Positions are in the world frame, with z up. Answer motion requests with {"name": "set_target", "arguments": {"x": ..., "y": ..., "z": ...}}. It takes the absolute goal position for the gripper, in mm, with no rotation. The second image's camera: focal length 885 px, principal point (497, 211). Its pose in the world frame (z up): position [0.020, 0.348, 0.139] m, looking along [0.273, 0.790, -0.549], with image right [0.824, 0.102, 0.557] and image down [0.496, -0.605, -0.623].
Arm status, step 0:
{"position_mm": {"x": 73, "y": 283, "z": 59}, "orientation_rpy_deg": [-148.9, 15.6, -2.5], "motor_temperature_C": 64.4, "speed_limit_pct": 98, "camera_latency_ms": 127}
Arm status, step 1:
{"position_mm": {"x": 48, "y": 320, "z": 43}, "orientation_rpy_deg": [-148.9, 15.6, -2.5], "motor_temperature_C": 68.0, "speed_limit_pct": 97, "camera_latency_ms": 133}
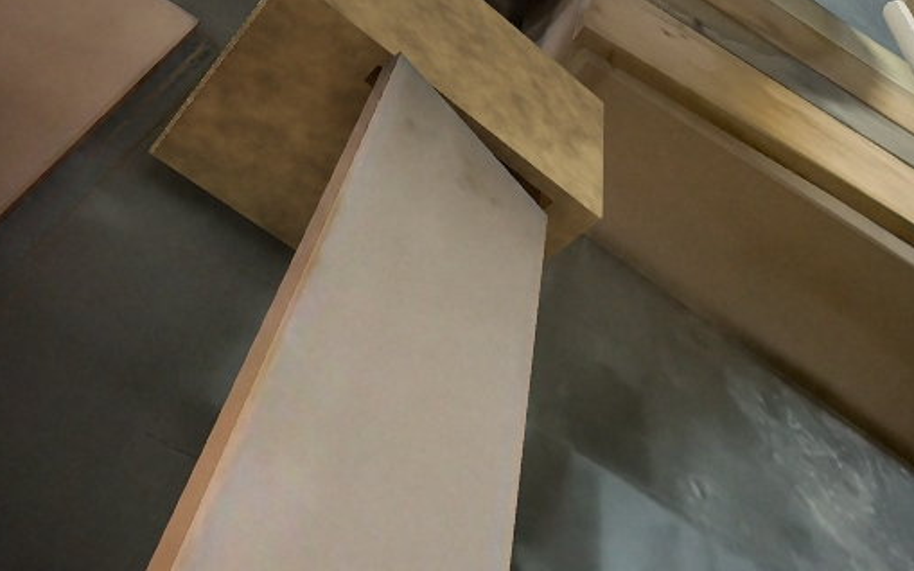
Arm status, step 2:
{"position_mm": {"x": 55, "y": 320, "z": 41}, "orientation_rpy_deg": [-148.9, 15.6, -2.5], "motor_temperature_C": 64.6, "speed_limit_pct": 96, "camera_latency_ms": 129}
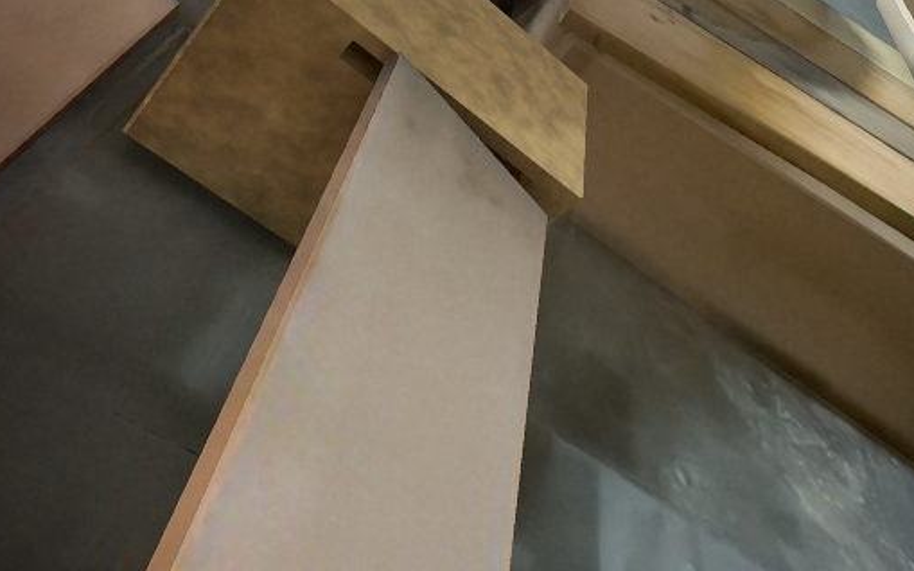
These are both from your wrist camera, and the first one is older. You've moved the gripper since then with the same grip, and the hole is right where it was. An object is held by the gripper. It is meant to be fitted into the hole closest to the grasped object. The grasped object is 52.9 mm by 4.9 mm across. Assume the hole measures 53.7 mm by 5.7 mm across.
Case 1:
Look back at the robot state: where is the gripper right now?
{"x": 55, "y": 320, "z": 41}
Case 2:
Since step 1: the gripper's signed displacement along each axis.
{"x": 7, "y": 0, "z": -2}
